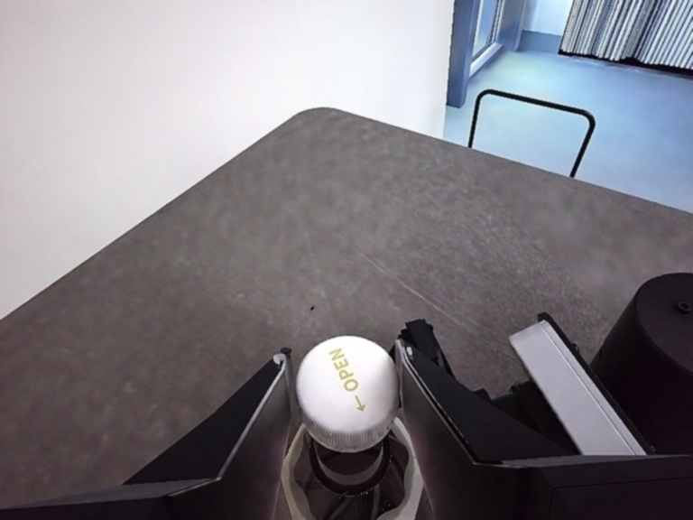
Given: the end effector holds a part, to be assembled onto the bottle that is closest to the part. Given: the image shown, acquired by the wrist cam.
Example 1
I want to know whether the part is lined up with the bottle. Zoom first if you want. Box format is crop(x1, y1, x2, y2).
crop(240, 350, 410, 520)
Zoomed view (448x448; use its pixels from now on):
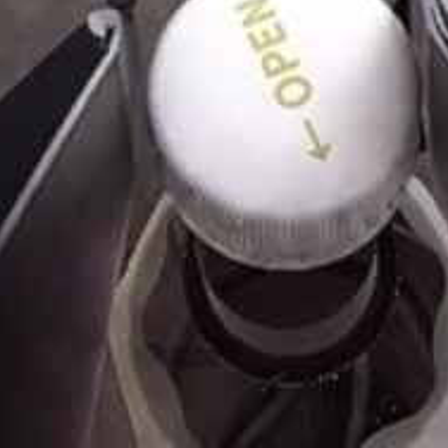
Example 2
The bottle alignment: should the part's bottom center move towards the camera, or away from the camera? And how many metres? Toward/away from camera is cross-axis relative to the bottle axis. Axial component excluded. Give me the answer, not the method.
Towards, 0.0019 m
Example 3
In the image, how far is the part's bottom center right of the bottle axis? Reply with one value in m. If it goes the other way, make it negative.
0.0016
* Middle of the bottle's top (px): (285, 227)
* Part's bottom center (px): (287, 136)
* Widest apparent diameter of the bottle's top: 191 px
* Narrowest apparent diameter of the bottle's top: 183 px
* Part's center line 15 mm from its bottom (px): (282, 77)
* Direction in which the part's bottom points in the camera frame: [0.04, 0.68, 0.74]
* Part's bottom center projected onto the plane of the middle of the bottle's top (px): (296, 211)
